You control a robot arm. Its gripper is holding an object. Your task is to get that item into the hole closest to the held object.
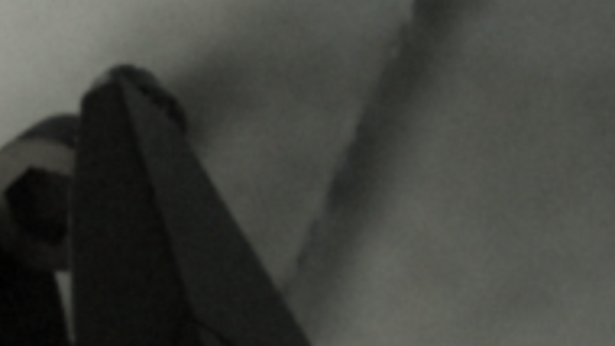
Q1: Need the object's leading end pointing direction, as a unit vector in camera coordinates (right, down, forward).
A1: [0.31, -0.24, 0.92]
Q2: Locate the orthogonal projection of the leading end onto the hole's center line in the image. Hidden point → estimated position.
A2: (122, 111)
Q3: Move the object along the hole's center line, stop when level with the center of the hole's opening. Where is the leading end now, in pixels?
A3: (154, 116)
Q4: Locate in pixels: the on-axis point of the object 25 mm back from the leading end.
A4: (56, 195)
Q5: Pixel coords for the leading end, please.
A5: (149, 121)
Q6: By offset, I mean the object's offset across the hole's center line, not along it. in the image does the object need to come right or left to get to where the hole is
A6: left
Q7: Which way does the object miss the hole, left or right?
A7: right
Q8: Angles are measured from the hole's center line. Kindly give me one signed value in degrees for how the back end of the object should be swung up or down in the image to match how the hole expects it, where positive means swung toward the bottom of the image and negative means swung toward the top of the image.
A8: -7°
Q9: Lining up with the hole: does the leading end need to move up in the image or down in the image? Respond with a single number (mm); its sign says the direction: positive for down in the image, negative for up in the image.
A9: -1.0
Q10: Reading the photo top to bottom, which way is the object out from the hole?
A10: Toward the bottom
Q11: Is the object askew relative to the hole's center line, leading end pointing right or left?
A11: right
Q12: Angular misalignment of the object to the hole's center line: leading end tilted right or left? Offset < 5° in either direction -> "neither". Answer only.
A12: right
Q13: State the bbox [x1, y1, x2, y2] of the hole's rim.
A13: [87, 66, 168, 147]
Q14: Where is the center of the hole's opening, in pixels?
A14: (128, 106)
